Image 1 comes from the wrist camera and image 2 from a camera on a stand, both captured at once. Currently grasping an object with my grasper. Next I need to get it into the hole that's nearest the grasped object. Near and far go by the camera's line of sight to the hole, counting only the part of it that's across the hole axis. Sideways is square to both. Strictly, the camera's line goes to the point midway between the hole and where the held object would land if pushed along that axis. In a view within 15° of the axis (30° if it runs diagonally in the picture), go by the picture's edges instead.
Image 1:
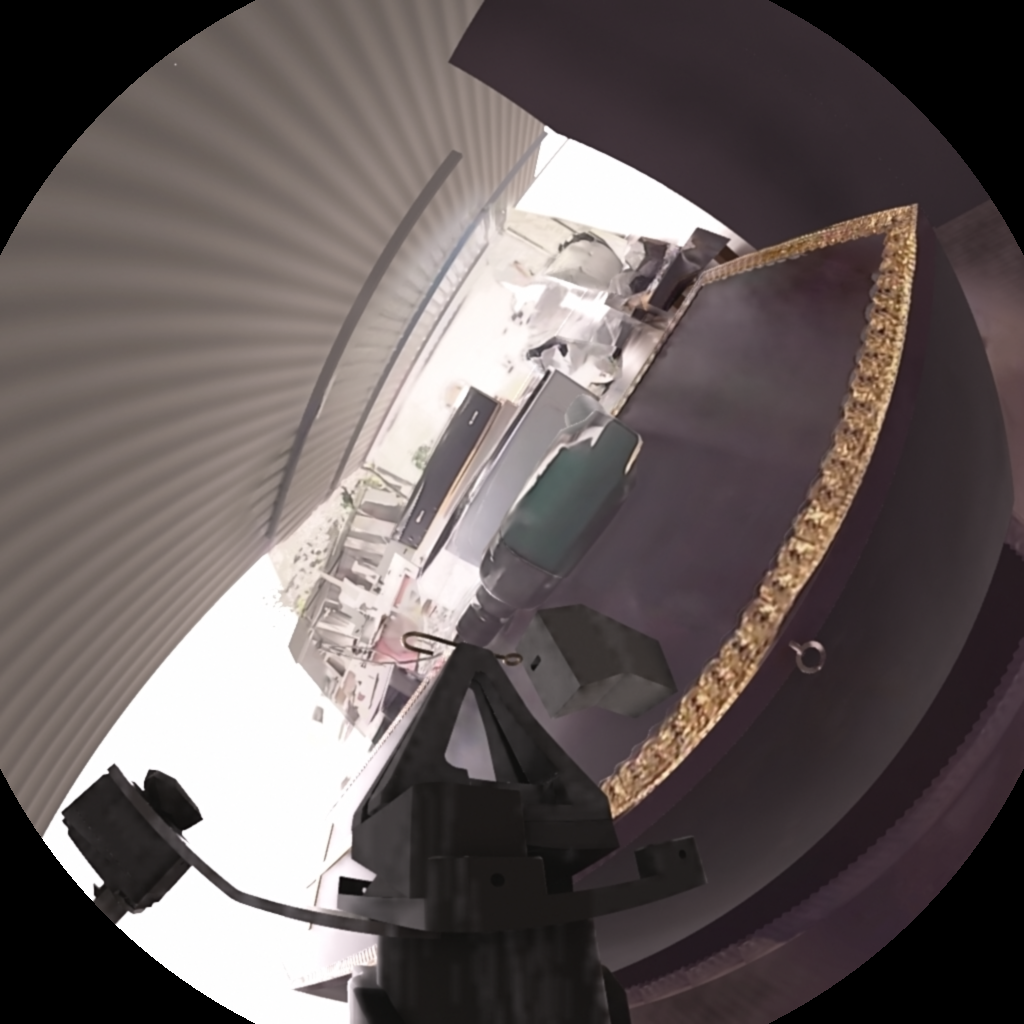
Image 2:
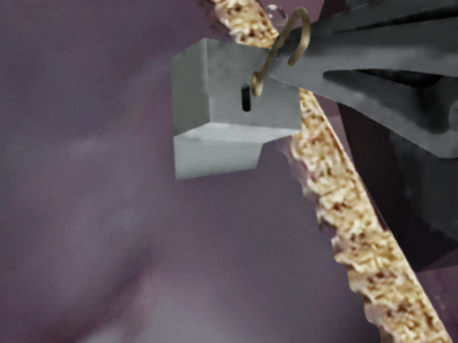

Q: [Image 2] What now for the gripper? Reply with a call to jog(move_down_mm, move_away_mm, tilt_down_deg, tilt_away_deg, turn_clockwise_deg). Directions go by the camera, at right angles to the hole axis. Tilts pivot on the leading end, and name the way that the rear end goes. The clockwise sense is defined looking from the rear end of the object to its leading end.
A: jog(1.5, 1.1, 16, 14, -1)

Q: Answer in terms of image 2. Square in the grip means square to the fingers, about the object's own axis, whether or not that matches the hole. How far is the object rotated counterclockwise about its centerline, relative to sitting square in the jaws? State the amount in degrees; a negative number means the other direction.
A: -0.5
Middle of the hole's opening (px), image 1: (535, 663)
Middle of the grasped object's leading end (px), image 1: (521, 661)
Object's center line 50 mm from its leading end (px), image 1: (405, 632)
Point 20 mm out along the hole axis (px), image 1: (494, 671)
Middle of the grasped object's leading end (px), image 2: (252, 89)
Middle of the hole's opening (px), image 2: (245, 97)
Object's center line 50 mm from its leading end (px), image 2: (305, 6)
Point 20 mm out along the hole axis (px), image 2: (282, 81)
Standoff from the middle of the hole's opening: 7 mm
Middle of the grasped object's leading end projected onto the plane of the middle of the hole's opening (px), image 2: (241, 94)
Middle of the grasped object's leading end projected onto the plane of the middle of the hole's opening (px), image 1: (534, 658)
